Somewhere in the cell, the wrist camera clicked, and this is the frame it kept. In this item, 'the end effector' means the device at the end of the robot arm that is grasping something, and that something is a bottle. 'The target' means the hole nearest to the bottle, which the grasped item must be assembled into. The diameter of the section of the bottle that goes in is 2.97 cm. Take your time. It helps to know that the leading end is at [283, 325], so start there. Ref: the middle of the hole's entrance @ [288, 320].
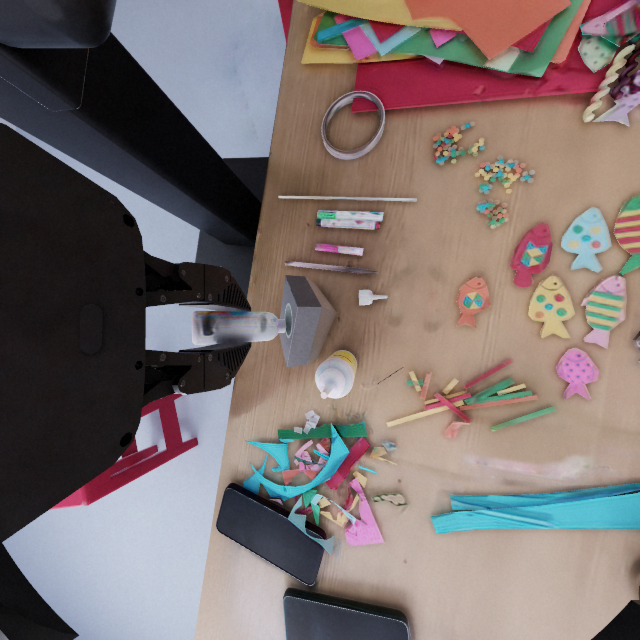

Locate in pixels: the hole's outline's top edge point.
[288, 305]
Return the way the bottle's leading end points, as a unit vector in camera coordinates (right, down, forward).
[0.85, 0.00, 0.53]
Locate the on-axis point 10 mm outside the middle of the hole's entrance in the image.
[278, 320]
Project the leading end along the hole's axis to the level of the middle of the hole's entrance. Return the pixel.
[286, 325]
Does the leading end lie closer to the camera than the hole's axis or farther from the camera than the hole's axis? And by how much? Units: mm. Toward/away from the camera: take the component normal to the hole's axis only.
Hard to tell from this view: probably between 3 mm closer and 17 mm farther. A closer look or another angle would help.
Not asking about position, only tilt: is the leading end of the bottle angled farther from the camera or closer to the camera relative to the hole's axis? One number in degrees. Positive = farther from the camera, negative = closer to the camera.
11
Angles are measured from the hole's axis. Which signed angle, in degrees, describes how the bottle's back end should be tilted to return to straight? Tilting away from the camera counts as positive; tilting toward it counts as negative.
+11°
